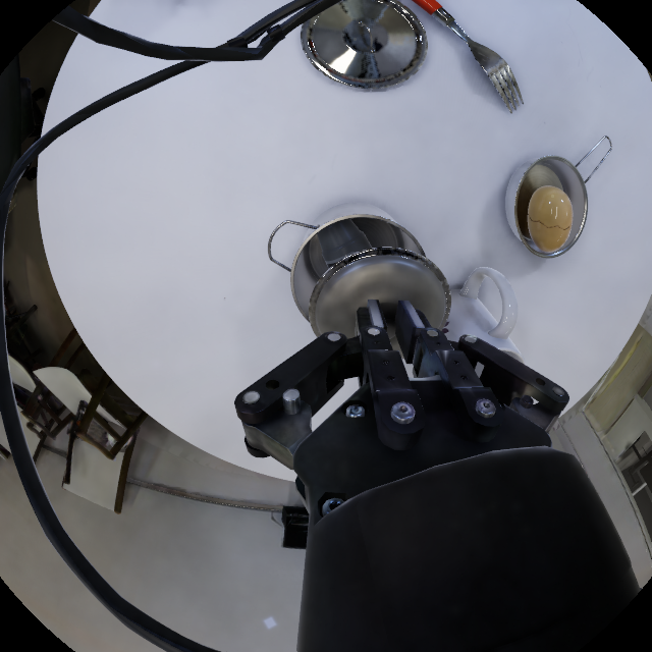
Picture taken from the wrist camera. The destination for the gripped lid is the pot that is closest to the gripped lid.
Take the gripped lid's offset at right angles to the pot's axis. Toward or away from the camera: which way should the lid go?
Toward the camera
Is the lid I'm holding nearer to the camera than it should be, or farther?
It's farther than it should be.
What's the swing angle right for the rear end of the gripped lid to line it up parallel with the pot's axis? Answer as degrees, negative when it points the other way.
2
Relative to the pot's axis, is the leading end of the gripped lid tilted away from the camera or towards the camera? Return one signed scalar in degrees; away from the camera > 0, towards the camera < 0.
-6
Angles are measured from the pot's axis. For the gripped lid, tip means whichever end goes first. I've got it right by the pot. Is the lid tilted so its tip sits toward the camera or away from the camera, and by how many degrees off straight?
Tip toward the camera, 6°
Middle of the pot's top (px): [361, 284]
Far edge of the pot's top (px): [375, 339]
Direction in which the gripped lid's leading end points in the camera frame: [0.03, -0.64, 0.76]
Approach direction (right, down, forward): [0.02, -0.55, 0.83]
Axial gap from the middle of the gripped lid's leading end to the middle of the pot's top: 13.2 mm
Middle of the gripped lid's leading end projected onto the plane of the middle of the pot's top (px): [378, 304]
